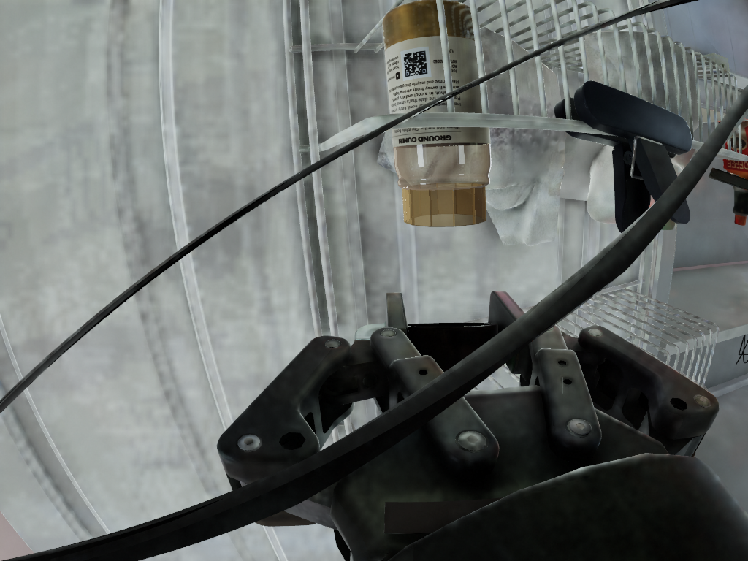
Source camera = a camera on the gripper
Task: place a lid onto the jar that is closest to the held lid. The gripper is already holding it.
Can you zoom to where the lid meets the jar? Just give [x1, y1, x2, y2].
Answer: [360, 180, 600, 420]
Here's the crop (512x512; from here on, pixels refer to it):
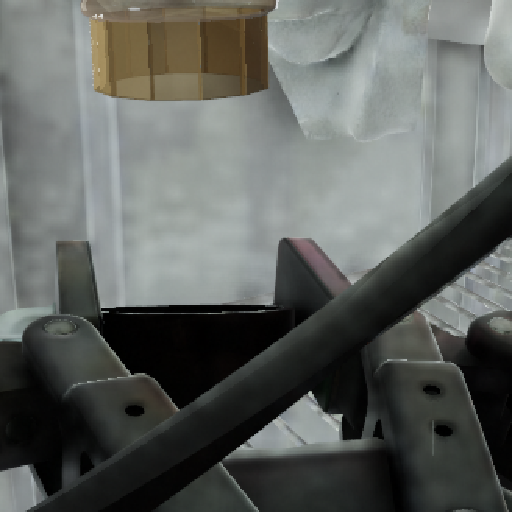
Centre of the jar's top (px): [182, 85]
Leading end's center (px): [188, 308]
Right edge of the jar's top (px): [270, 83]
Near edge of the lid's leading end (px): [188, 313]
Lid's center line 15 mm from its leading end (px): [188, 380]
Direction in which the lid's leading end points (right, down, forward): [0.00, -1.00, 0.08]
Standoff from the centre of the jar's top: 43.0 mm
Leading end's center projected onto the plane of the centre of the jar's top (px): [184, 103]
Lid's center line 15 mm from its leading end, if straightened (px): [188, 371]
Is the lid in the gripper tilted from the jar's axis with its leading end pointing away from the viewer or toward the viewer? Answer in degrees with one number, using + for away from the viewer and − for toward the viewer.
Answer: 22
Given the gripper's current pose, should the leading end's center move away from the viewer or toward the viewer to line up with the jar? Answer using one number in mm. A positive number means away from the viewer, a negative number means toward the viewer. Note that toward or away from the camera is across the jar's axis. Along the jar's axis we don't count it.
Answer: 22.2
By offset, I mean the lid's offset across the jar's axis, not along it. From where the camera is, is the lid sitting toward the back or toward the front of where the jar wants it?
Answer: front
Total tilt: 22 degrees
